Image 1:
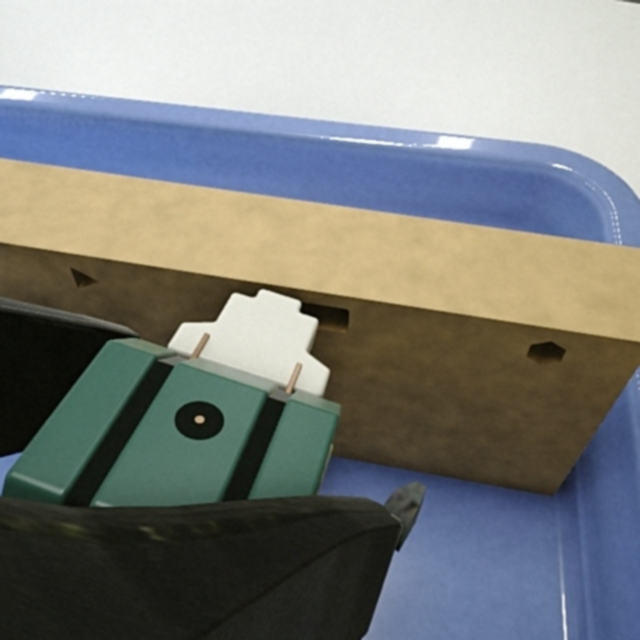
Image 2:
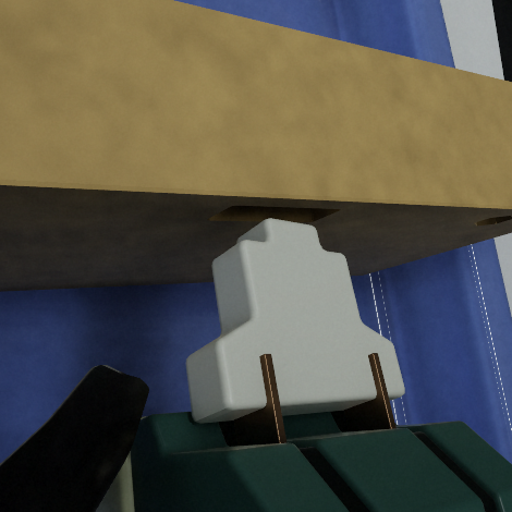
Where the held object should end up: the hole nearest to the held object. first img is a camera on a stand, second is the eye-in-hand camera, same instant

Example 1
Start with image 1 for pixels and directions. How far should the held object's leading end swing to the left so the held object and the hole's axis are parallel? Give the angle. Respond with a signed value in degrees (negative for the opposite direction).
+6
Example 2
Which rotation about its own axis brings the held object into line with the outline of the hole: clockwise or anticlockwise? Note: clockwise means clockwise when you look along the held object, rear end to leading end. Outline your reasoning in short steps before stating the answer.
Across its leading end, its midline runs from (258, 300) to (299, 313)
Matched to the hole, that would run from (258, 302) to (300, 311)
So it's rolled about 8° clockwise
Final answer: anticlockwise
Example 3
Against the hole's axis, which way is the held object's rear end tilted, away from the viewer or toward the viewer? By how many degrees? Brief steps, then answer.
If it were straight, the held object would be seen about 52° from end-on
It's seen about 41° from end-on
Its rear end leans 52 - 41 = 11° toward the viewer, so its leading end points away from the viewer
Final answer: toward, 11 degrees
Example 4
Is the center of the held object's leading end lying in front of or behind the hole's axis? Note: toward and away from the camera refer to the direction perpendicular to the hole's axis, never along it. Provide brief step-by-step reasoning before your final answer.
Image 1: leading end at (279, 307), hole at (305, 314)
Image 2: leading end at (275, 231), hole at (275, 214)
Let g be the gap along the axis, d the offset away from image 1's camera, and s the offset to the right in image 1
s ≈ -6.3 mm
In image 1 it looks -0.2 mm out along the axis: 0.78 g + 0.62 d + 0.02 s = -0.2
In image 2 it looks -0.3 mm across the axis (right is positive): -0.72 d + 0.7 s = -0.3
Solving: g = 4.4 mm, d = -5.7 mm
Final answer: in front
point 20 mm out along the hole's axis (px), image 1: (286, 383)
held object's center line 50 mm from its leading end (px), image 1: (194, 480)
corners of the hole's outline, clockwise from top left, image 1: (261, 295), (349, 309), (347, 333), (263, 319)
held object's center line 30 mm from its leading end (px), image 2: (316, 440)
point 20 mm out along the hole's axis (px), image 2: (291, 338)
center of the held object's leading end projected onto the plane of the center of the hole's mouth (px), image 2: (272, 202)
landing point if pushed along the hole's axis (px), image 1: (283, 292)
